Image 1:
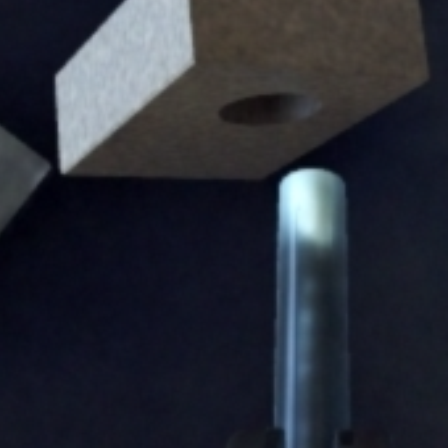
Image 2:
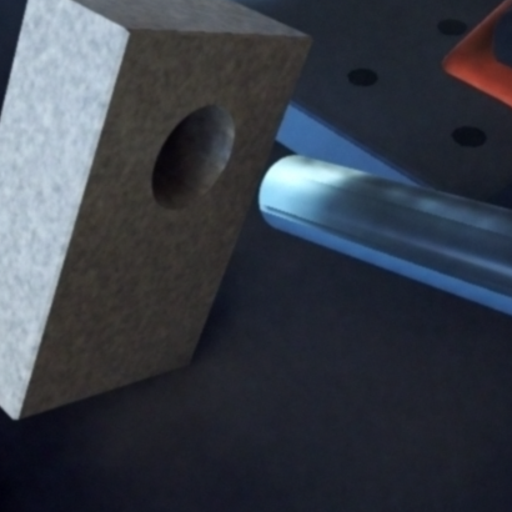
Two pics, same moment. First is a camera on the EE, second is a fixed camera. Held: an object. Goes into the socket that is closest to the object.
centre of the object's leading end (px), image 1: [312, 185]
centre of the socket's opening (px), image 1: [269, 110]
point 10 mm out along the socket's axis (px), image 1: [276, 173]
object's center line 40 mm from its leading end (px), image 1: [311, 434]
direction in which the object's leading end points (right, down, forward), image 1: [-0.04, -0.80, 0.59]
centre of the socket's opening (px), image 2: [194, 158]
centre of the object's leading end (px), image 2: [287, 192]
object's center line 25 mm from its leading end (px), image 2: [438, 239]
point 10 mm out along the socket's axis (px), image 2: [248, 192]
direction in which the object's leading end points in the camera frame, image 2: [-0.47, -0.27, 0.84]
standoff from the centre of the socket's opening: 12.0 mm
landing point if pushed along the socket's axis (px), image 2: [221, 152]
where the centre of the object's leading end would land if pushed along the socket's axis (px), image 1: [304, 111]

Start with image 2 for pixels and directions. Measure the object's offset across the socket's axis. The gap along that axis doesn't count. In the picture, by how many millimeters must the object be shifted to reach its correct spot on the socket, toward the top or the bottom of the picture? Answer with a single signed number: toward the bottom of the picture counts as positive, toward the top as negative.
+2.6 mm

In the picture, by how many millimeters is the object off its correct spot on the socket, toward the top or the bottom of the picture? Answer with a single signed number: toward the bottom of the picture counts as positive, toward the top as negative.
-2.6 mm

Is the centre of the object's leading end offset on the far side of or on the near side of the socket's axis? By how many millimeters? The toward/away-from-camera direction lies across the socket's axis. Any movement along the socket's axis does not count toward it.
far side, 5.1 mm

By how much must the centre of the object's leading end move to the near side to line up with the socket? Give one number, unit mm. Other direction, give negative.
5.1

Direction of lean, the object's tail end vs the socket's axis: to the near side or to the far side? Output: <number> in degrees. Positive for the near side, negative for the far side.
20.2

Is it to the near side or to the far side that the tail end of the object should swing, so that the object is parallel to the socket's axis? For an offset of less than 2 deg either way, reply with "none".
far side

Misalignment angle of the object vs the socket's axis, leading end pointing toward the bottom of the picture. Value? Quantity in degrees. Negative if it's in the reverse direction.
8.7

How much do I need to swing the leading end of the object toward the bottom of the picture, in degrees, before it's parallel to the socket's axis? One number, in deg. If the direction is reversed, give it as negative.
-8.7

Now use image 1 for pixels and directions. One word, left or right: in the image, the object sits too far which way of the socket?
right

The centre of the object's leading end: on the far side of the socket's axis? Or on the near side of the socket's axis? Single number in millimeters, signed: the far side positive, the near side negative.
2.3
